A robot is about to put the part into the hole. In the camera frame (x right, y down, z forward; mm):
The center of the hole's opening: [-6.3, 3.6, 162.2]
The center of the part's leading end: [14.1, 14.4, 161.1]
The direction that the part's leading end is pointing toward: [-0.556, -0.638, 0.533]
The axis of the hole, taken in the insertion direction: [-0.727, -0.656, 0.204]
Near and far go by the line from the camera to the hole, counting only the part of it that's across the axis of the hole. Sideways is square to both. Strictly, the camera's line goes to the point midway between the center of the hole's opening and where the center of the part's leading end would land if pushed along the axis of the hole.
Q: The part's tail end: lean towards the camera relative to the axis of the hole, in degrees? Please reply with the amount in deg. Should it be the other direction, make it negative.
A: 20.4

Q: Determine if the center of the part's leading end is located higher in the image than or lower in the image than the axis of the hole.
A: Higher

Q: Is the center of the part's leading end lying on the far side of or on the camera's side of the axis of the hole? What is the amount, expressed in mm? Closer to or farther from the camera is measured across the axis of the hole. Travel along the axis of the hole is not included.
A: Far side, 3.3 mm

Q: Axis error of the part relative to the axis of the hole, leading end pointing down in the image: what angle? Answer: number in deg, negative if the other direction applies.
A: -6.3
